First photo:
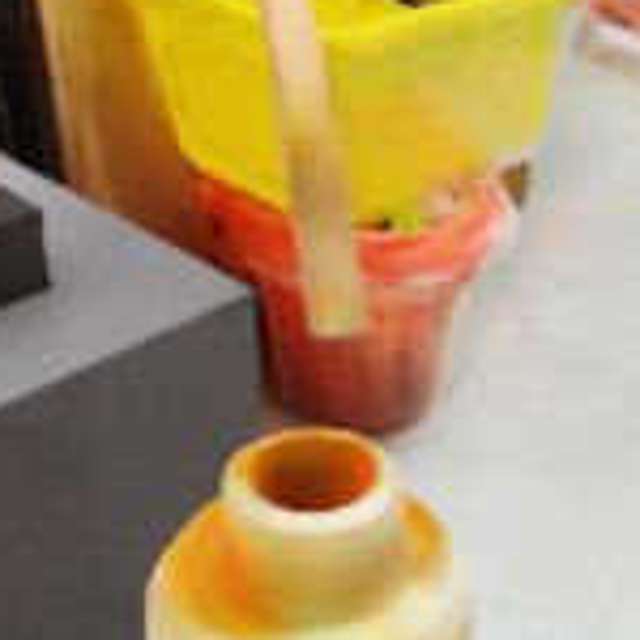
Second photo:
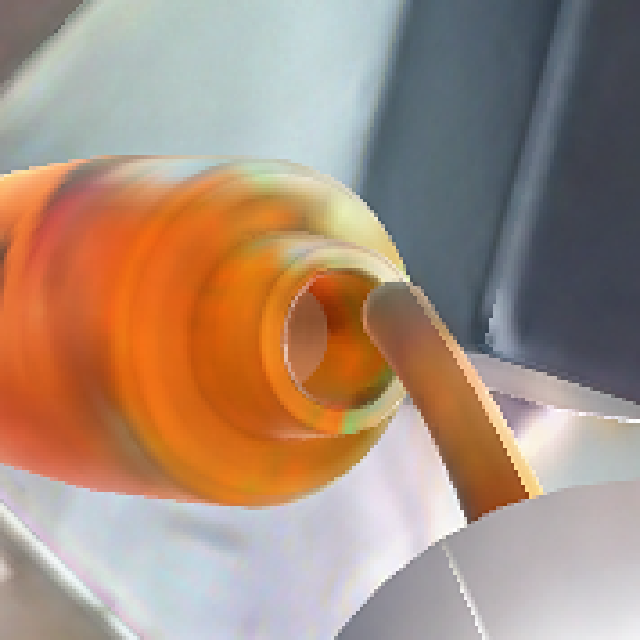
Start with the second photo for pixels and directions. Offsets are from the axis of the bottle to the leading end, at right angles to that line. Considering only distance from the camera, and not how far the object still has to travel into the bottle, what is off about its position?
It is too close to the camera

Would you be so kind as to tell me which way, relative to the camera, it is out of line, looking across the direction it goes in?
Toward the camera

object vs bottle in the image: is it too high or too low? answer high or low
high

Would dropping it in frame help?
Yes

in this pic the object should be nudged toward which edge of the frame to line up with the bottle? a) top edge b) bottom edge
b

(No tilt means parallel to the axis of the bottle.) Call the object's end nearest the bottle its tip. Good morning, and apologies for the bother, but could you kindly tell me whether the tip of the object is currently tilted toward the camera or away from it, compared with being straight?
Away

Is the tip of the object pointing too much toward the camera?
No

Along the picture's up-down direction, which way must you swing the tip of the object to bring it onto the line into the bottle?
Downward
